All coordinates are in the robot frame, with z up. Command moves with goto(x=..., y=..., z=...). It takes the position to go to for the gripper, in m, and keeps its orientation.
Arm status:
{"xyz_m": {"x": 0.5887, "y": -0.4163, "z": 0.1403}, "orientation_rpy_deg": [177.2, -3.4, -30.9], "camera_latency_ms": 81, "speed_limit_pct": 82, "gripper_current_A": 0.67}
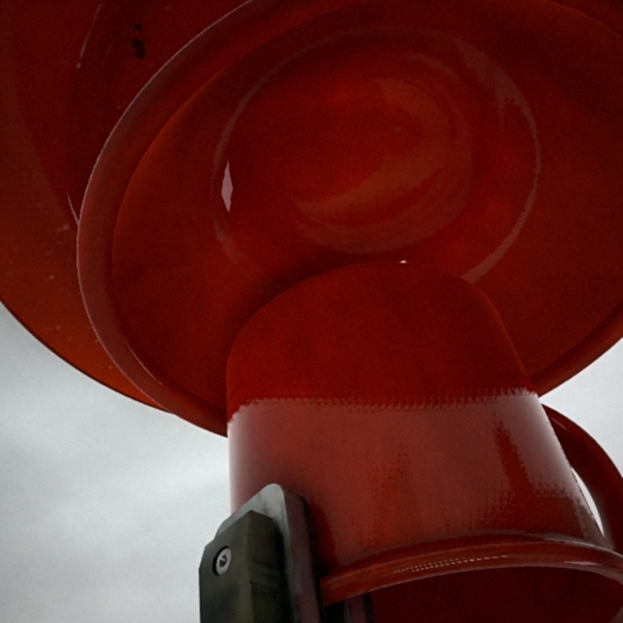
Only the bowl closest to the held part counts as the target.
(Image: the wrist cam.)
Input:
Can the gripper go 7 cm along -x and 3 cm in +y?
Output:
goto(x=0.5187, y=-0.3863, z=0.1403)
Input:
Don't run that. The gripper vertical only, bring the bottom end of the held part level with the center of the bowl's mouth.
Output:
goto(x=0.5887, y=-0.4163, z=0.1362)
